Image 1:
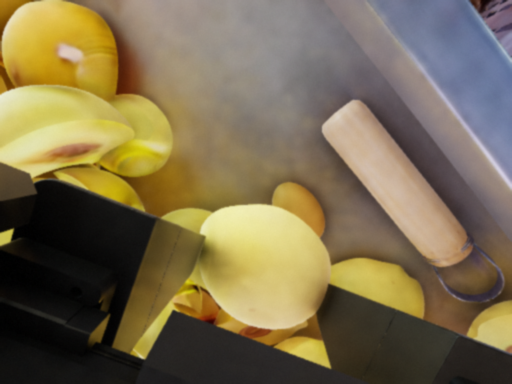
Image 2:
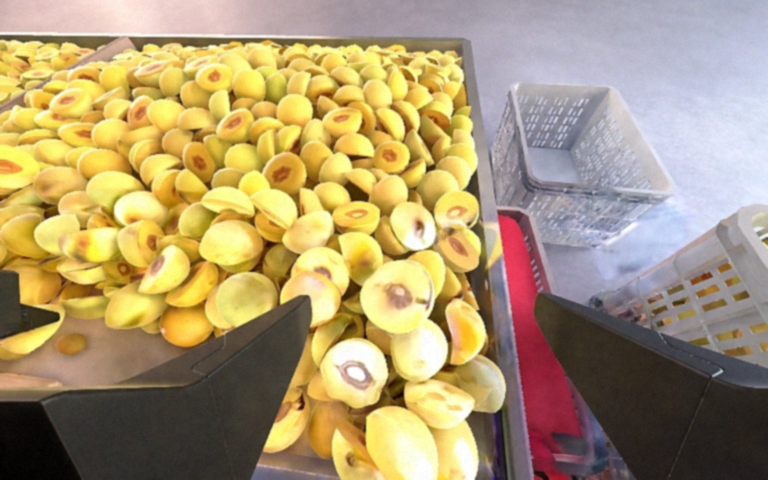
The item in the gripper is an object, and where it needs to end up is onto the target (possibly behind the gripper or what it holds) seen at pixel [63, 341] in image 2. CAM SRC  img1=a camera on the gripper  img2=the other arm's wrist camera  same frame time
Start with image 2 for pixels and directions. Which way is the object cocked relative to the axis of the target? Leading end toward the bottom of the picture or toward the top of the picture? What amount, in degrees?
0°
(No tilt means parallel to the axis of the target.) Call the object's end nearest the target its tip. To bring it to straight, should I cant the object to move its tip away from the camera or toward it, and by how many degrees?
Tip away from the camera, 14°
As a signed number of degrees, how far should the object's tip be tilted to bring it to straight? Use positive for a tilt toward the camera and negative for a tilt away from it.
-14°
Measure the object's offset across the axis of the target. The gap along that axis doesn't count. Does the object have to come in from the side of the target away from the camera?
No
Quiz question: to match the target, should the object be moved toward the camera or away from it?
Away from it
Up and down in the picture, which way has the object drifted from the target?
Up
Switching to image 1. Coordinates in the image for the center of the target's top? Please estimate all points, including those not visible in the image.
(293,221)
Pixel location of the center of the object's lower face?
(264,260)
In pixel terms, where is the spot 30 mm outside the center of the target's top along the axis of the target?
(282,248)
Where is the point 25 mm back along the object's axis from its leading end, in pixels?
(256,304)
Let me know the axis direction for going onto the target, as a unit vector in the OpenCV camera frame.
[0.30, -0.35, 0.89]
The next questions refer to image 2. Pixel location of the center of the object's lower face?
(41,328)
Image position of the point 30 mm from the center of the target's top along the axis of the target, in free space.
(38,336)
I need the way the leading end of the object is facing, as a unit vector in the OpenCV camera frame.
[0.27, 0.57, 0.77]
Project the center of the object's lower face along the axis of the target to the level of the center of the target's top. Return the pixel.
(69,335)
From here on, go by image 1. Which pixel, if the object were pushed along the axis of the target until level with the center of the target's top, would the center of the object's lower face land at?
(280,227)
